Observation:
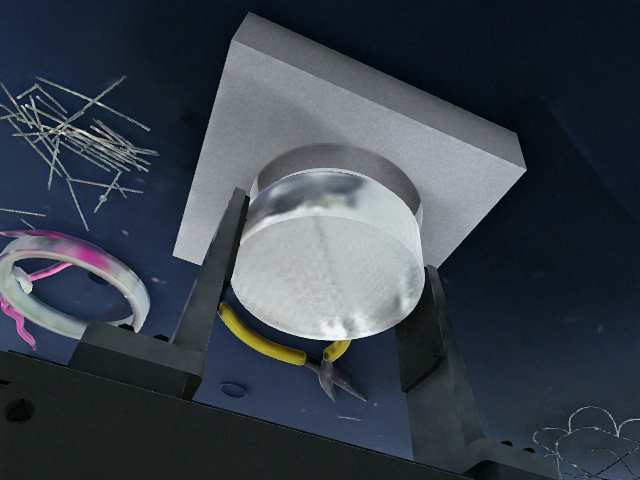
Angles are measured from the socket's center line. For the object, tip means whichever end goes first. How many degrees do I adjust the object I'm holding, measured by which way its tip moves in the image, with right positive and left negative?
3.4°
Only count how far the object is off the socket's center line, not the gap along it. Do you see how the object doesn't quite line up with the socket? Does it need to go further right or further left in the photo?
It needs to go further right.
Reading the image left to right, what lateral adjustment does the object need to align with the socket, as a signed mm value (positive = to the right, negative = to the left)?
+1 mm
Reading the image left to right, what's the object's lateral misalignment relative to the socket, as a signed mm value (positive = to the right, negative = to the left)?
-1 mm
